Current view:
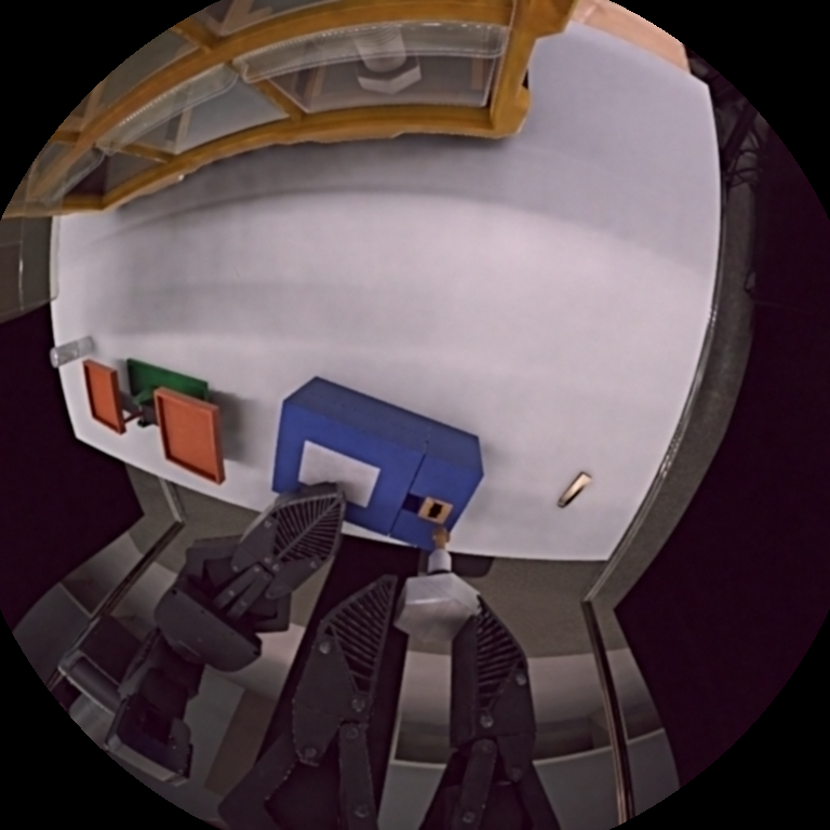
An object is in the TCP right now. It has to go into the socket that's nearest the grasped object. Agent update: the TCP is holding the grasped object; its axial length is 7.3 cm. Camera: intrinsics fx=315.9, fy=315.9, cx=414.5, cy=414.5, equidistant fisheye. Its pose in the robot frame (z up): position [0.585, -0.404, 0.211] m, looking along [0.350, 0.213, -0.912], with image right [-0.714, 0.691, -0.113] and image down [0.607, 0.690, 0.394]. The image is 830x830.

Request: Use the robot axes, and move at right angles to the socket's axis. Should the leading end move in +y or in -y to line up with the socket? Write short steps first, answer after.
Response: Move right ≈ -4.6 mm, along [-0.71, 0.71, 0.00]
Move away from the camera ≈ -3.5 mm, along [0.71, 0.71, 0.00]
y: -4.6 × 0.71 + -3.5 × 0.71 = -5.8 mm
Answer: -y

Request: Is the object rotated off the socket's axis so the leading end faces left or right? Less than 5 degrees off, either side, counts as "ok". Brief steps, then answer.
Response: Leading end at [441, 527]
50 mm back along its center line: [438, 587]
If it were straight, that would be at [436, 591]
The difference has a component of 2.0 px right
At about 1.97 px/mm, that's 2.0 / 1.97 = 1.0 mm
Its tail end leans asin(1.0 / 50) = 1° that way, so its leading end points left
Answer: ok

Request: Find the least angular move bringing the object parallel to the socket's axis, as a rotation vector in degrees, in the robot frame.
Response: [-2, 4, 0]

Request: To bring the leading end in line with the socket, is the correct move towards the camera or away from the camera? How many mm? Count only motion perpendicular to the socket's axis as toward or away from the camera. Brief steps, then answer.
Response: Leading end at [441, 527], socket at [435, 511]
Gap along the axis ≈ 11.4 mm
Pushed straight in, it lands at [442, 515]
Its miss has a component of 4.0 px away from the camera
Scale that way ≈ 1.13 px/mm
Offset = 4.0 / 1.13 = 3.5 mm
Answer: 3.5 mm towards

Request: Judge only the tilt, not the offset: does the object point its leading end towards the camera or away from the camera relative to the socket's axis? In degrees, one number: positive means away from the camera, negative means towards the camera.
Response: +5

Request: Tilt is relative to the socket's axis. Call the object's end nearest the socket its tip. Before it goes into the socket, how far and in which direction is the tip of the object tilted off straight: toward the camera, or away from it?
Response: 5° away from the camera

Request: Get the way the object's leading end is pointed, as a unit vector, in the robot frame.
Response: [0.07, 0.04, -1.00]
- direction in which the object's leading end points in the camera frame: [0.09, -0.32, 0.94]
